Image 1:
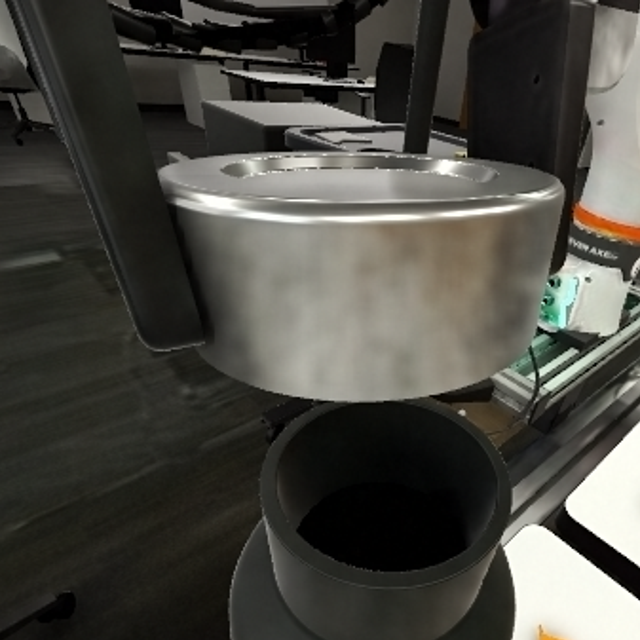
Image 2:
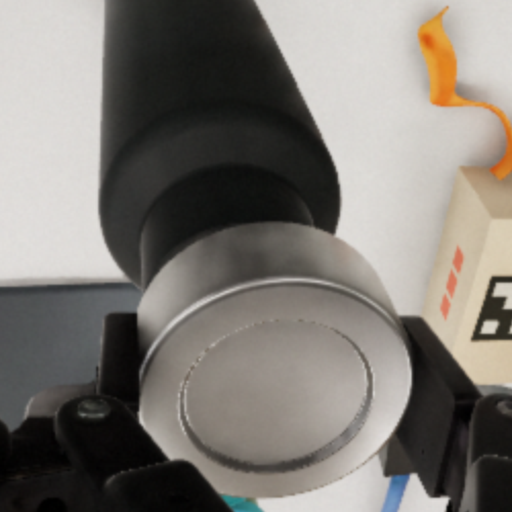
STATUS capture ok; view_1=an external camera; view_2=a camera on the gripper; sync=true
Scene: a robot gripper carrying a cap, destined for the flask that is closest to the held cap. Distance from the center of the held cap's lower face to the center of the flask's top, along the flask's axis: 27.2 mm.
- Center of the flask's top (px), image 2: (239, 304)
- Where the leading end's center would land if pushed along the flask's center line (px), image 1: (363, 426)
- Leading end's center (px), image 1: (368, 312)

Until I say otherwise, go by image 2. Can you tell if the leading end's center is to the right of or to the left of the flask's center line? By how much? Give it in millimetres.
Right, 3.9 mm

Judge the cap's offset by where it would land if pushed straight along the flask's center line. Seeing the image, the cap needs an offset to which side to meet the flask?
The left

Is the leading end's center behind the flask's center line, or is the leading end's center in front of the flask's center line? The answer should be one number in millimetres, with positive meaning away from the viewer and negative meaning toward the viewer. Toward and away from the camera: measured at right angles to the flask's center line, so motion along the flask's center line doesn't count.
-12.4

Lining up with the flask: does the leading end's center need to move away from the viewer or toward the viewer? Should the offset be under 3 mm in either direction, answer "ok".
Away
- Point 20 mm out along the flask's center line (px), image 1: (398, 388)

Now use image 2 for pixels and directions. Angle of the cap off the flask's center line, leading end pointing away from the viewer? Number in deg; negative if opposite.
+7

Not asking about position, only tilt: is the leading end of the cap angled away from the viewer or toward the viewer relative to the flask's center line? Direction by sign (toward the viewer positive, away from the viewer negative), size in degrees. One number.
-7
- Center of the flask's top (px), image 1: (389, 469)
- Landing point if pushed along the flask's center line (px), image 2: (246, 262)
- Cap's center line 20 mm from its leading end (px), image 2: (276, 396)
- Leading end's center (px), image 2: (263, 337)
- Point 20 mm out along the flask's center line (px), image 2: (249, 358)
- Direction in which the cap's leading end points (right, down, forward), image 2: [0.00, -0.56, 0.83]
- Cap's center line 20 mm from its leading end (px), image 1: (364, 182)
